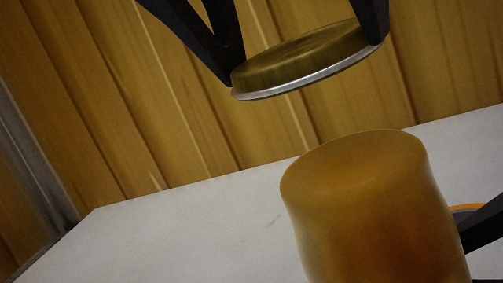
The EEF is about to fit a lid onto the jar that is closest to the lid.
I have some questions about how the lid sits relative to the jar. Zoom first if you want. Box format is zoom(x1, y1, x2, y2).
zoom(210, 0, 490, 280)
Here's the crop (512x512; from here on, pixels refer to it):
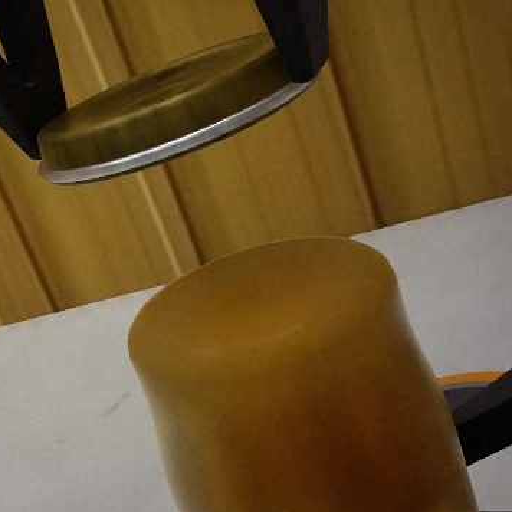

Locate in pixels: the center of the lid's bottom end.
(177, 125)

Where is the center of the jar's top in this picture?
(248, 287)

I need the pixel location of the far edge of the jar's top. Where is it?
(233, 248)

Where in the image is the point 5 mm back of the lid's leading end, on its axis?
(168, 102)

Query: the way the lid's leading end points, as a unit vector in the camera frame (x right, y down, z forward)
[0.38, 0.88, 0.28]

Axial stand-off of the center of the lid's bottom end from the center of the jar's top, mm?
31 mm

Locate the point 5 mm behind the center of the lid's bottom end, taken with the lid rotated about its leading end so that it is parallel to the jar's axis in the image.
(169, 102)

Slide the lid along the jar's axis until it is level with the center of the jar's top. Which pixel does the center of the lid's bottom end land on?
(225, 262)

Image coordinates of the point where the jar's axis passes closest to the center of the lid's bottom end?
(196, 136)

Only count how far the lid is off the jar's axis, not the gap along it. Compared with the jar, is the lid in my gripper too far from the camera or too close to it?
It's too far from the camera.

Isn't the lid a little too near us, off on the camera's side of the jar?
No

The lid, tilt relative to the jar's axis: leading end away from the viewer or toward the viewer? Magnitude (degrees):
away, 1°

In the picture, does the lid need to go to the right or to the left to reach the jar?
It needs to go to the right.

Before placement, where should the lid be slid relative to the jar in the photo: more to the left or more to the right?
It should be slid more to the right.

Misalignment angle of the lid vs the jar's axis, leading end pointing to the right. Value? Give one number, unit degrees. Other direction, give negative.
1

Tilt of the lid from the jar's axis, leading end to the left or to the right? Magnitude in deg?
right, 1°
